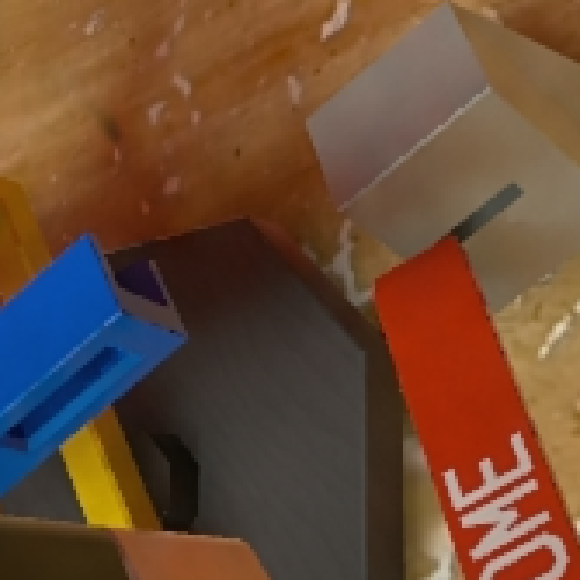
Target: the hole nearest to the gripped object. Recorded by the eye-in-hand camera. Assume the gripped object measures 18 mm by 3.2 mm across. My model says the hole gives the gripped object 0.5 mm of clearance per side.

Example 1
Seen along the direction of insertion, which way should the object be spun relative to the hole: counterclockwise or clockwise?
It should be spun counterclockwise.
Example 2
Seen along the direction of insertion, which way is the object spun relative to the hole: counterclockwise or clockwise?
It's spun clockwise.
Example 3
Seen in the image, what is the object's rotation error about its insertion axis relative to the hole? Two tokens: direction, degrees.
clockwise 9
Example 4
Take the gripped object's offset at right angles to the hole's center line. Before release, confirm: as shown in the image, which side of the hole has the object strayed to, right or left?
Left
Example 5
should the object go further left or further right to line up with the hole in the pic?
further right
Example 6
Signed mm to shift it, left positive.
-13.1 mm
